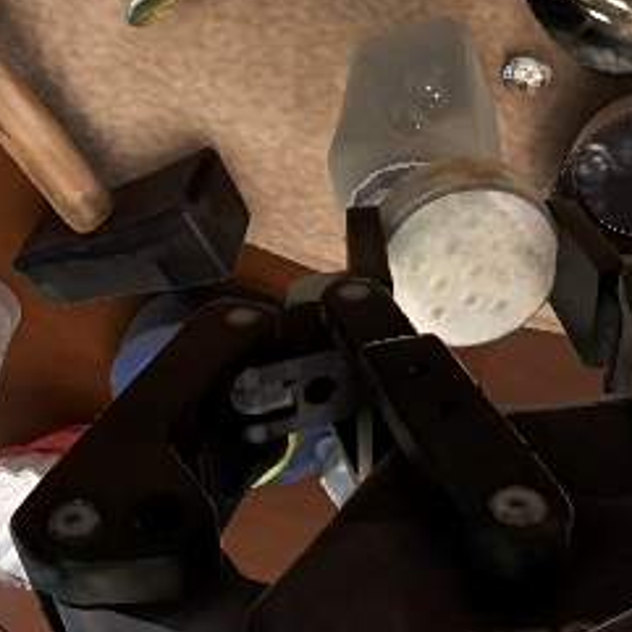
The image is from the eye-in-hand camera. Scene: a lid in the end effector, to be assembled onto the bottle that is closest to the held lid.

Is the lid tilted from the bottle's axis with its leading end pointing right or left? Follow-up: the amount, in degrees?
Left, 10 deg

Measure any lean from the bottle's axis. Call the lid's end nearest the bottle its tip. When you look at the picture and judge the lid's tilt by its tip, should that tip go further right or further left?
The tip should go further right.

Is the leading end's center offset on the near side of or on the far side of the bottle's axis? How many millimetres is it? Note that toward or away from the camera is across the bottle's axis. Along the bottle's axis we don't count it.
Near side, 14 mm

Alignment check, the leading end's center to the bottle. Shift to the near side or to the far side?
Far side

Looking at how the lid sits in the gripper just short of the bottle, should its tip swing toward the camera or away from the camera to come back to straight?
Its tip should swing 4° toward the camera.

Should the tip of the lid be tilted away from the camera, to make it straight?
No
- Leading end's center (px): (457, 234)
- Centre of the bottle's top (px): (414, 244)
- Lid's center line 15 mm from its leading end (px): (470, 270)
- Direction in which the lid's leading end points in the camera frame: [-0.06, -0.50, 0.86]
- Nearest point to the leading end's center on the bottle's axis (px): (411, 279)
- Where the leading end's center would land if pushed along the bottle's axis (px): (458, 200)
